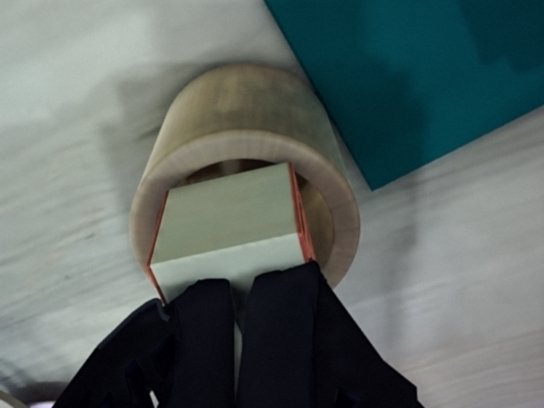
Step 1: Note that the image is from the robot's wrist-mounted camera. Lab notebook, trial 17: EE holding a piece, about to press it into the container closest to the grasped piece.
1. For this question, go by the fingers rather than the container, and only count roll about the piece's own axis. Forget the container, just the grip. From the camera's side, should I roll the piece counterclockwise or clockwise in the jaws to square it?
clockwise

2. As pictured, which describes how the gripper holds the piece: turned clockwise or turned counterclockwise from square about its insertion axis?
It's held turned counterclockwise from square.

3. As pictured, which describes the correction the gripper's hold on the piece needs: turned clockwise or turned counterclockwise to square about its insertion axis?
It needs to be turned clockwise.

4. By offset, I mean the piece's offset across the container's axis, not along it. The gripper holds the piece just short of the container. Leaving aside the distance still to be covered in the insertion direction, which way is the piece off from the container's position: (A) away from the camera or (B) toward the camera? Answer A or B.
B

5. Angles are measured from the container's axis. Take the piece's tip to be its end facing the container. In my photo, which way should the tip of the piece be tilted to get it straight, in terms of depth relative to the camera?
Away from the camera

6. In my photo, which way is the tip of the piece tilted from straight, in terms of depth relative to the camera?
Toward the camera
